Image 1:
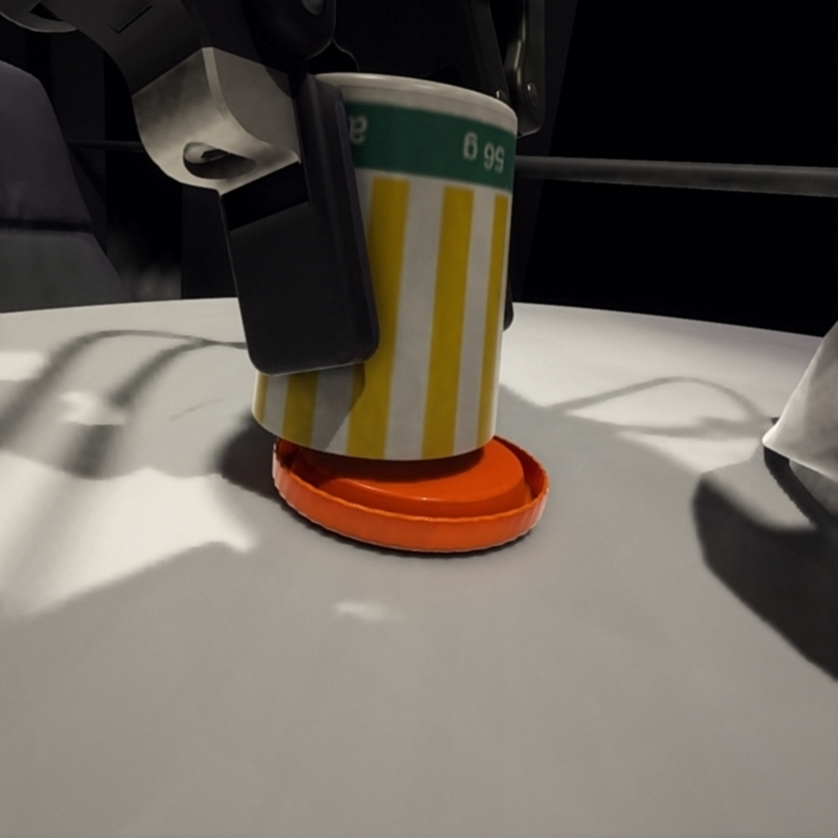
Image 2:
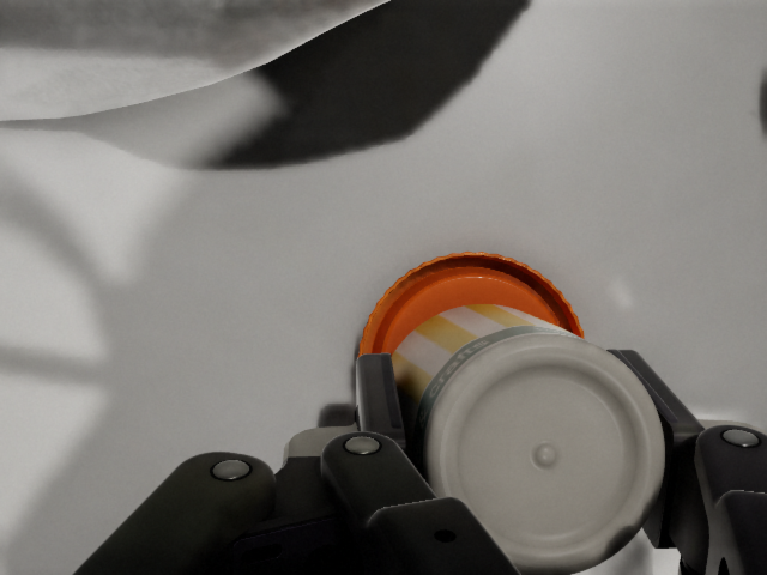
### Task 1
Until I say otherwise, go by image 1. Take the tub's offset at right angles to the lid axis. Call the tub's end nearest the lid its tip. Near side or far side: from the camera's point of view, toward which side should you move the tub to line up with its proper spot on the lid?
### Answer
Near side
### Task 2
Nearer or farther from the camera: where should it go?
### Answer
nearer
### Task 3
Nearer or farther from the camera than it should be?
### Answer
farther
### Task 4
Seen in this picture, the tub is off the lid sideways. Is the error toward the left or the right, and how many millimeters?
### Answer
Toward the left, 8.1 mm
